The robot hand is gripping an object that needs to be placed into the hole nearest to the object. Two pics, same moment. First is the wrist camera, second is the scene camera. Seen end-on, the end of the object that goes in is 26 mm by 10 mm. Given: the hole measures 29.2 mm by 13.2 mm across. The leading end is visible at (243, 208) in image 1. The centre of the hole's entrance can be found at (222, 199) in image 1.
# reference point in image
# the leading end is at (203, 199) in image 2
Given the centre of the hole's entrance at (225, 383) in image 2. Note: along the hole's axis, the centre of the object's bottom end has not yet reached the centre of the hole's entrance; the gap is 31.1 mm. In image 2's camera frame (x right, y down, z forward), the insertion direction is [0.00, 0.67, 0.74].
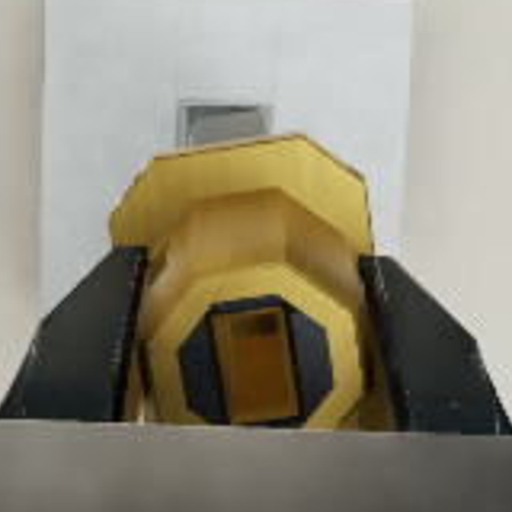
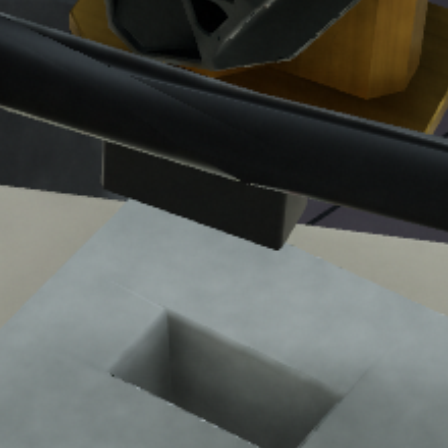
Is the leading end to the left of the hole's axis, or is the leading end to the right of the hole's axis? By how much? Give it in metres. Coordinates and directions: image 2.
0.0018 m left

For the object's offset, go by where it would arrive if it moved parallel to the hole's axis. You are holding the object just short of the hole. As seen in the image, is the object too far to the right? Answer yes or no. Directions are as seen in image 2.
No

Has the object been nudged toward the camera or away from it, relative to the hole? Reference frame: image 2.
Away from it

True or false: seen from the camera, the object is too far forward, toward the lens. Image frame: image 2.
False

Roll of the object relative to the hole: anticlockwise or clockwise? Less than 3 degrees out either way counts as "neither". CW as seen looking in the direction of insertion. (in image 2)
Anticlockwise

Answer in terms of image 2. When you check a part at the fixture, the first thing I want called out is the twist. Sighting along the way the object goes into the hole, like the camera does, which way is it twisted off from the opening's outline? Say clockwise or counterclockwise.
counterclockwise

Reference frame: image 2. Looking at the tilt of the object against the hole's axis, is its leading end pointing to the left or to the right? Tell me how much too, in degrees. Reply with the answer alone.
4.4 degrees left

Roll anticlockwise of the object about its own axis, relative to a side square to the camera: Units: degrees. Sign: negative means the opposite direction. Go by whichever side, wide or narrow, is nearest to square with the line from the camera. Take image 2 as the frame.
-21.3

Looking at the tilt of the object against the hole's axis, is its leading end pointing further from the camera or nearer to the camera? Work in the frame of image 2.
Further

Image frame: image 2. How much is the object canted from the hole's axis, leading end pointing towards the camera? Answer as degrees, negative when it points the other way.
-2.8
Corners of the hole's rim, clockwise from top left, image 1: (179, 101), (271, 103), (263, 295), (174, 292)
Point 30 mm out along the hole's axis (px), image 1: (222, 236)
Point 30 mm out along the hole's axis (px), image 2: (218, 229)
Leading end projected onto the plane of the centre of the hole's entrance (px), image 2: (211, 360)
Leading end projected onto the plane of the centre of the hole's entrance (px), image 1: (239, 174)

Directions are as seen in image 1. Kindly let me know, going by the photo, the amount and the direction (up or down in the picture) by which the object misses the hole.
Up, 4.0 mm

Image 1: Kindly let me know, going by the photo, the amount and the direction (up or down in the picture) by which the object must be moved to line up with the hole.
Down, 4.0 mm
